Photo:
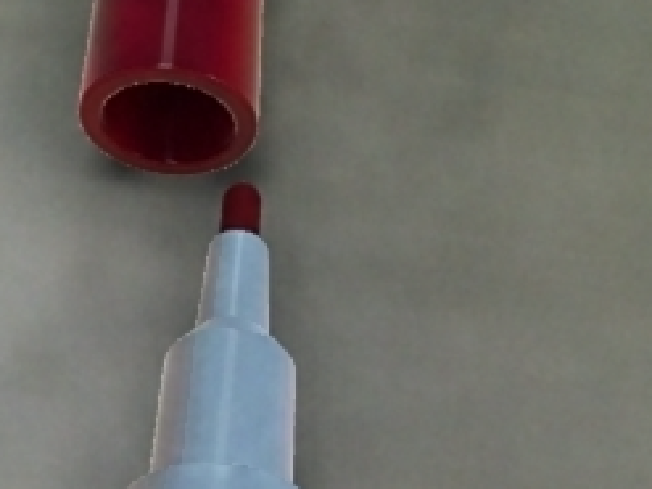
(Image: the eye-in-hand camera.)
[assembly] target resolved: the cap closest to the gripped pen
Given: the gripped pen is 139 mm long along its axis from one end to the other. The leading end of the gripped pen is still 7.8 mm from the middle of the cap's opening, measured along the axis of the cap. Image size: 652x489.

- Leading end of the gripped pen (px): (243, 188)
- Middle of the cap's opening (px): (168, 125)
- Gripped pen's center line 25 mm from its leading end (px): (225, 419)
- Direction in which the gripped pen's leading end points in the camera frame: [0.05, -0.89, 0.46]
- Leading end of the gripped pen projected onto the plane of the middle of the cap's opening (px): (248, 113)
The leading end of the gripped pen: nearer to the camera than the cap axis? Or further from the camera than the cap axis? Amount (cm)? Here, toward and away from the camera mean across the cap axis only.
Nearer, 0.3 cm
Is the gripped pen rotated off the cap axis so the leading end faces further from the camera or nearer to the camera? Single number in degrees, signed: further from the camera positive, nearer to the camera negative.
11
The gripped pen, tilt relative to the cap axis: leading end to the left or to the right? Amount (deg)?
0°
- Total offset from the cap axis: 0.8 cm
